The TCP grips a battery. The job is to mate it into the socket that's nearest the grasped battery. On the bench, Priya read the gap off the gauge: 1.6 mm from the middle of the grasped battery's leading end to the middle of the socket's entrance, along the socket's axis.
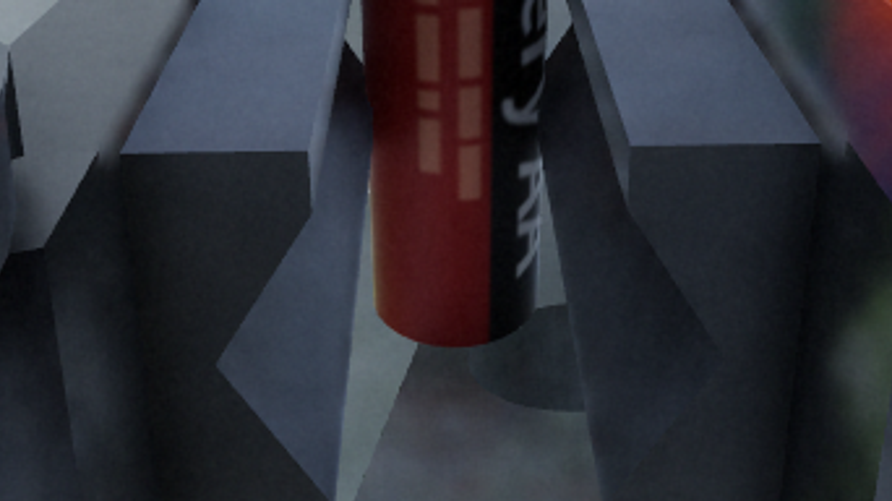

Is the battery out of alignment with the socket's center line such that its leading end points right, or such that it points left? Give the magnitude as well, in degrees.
Left, 5°
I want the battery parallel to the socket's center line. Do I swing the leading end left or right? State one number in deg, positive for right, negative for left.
+5
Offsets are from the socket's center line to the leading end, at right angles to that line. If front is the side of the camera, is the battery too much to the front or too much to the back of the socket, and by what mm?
Too much to the back, 5.3 mm.
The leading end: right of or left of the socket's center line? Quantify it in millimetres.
Left, 10.4 mm
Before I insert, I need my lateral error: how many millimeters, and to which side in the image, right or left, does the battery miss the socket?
10.4 mm, left
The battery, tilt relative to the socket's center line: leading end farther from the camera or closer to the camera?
Farther
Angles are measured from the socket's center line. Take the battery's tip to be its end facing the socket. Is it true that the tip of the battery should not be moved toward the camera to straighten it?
No
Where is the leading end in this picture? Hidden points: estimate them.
[455, 316]
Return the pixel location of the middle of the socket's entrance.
[580, 353]
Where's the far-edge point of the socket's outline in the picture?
[573, 302]
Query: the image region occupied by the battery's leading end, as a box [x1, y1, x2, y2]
[377, 275, 533, 361]
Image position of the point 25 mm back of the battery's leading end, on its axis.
[454, 44]
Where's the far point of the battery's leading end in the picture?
[455, 275]
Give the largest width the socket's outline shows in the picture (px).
228 px
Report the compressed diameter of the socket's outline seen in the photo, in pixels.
109 px
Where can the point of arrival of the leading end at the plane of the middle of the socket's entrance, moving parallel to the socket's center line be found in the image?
[456, 333]
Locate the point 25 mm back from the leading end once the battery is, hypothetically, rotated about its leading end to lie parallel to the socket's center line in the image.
[428, 33]
